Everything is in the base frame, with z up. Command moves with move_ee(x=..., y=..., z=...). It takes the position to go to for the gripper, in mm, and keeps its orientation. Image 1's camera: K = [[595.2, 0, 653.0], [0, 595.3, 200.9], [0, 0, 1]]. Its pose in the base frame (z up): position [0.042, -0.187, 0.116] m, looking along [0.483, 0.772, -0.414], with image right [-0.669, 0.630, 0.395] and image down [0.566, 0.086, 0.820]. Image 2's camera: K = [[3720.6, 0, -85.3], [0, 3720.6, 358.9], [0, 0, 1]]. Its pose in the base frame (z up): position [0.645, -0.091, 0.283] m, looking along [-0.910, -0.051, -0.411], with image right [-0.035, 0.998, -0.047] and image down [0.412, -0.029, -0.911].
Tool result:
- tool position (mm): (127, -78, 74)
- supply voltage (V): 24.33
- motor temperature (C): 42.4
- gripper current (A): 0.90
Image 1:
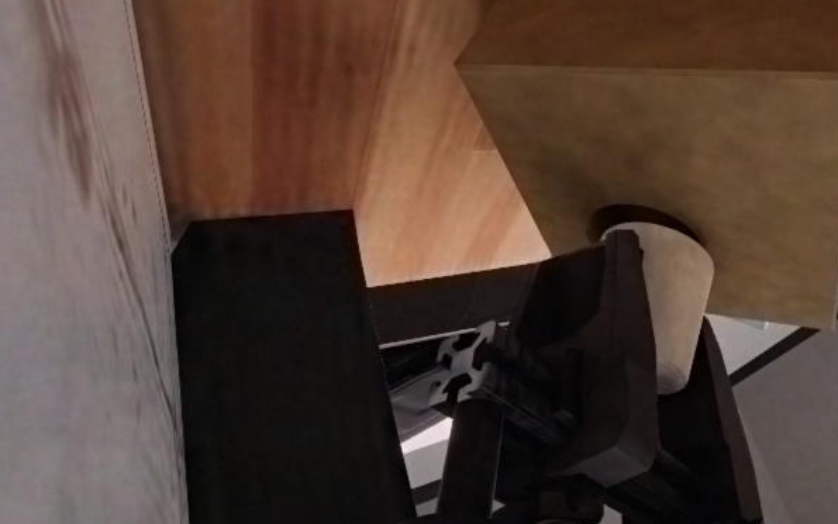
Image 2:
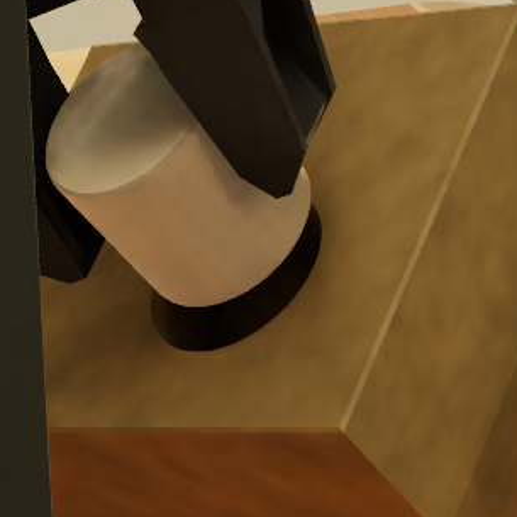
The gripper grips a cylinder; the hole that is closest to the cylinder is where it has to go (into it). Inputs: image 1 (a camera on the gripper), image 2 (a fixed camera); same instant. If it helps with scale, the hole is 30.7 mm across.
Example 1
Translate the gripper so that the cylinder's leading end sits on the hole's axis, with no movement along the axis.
move_ee(x=131, y=-80, z=71)
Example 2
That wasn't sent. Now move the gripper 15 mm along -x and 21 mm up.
move_ee(x=112, y=-78, z=95)
